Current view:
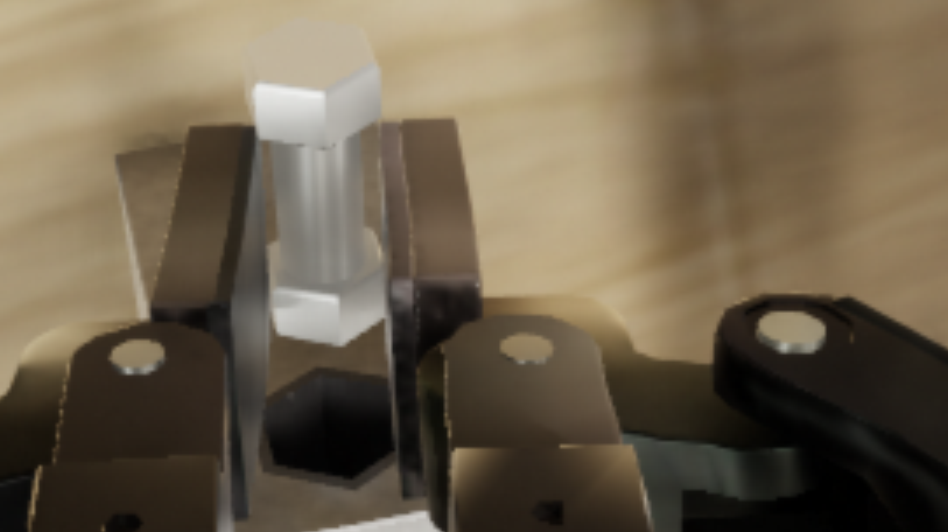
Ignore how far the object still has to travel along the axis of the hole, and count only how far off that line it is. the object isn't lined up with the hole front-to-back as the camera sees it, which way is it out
back, away from the camera
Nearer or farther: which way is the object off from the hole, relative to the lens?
Farther
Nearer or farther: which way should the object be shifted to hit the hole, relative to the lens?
Nearer
